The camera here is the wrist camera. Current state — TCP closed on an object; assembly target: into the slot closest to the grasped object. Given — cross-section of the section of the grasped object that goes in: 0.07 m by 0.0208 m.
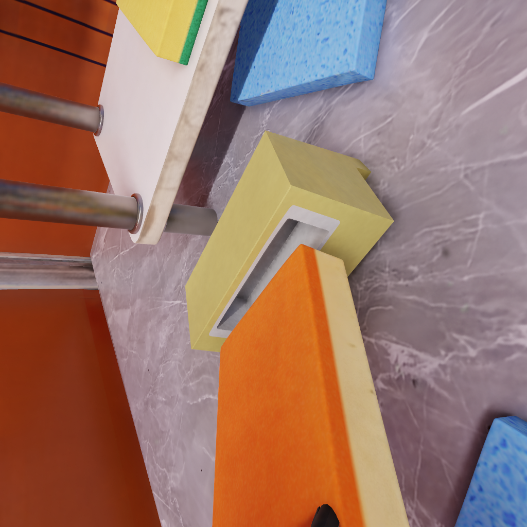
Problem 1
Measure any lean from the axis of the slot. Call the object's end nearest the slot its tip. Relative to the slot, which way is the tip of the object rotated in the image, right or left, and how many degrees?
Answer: Right, 9 degrees
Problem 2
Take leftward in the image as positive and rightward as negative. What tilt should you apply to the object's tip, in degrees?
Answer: 9°
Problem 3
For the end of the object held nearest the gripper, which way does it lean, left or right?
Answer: left
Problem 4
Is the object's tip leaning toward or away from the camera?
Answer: It's leaning away from the camera.
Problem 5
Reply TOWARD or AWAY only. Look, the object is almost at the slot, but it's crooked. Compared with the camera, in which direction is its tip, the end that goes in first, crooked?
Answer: AWAY
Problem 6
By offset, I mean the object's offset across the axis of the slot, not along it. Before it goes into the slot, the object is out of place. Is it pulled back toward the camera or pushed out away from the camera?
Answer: Pulled back
